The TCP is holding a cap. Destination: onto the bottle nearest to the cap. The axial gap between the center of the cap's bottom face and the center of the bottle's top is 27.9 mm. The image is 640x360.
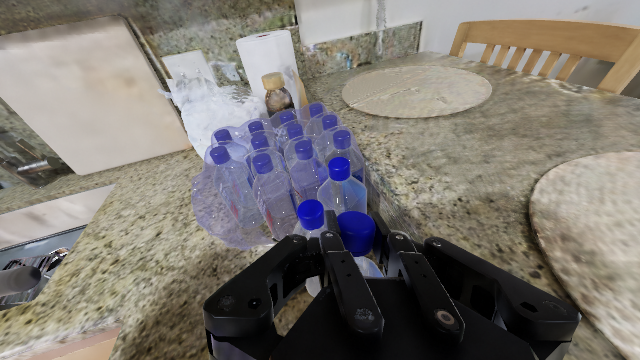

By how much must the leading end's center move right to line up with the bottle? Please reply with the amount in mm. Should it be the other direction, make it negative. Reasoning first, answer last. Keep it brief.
Leading end at (352, 242), bottle at (353, 264)
Gap along the axis ≈ 27.9 mm
Pushed straight on, it lands at (353, 261)
Its miss has a component of 0.8 px right
Scale that way ≈ 1.22 px/mm
Offset = 0.8 / 1.22 = 0.7 mm
Final answer: -0.7
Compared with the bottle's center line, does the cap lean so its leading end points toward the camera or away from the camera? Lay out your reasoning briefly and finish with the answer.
If it were straight, the cap would be seen about 32° from end-on
It's seen about 50° from end-on
Its tail end leans 50 - 32 = 18° away from the camera, so its leading end points toward the camera
Final answer: toward
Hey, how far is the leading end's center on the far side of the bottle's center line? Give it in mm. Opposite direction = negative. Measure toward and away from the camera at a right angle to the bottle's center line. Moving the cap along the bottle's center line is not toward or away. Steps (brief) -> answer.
Leading end at (352, 242), bottle at (353, 264)
Gap along the axis ≈ 27.9 mm
Pushed straight on, it lands at (353, 261)
Its miss has a component of 3.8 px away from the camera
Scale that way ≈ 1.16 px/mm
Offset = 3.8 / 1.16 = 3.3 mm
Final answer: 3.3
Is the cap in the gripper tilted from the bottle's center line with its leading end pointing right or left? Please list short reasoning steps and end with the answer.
Leading end at (352, 242)
20 mm back along its center line: (355, 220)
If it were straight, that would be at (351, 226)
The difference has a component of 4.3 px right
At about 1.45 px/mm, that's 4.3 / 1.45 = 3.0 mm
Its tail end leans asin(3.0 / 20) = 9° that way, so its leading end points left
Final answer: left
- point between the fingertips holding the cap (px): (350, 222)
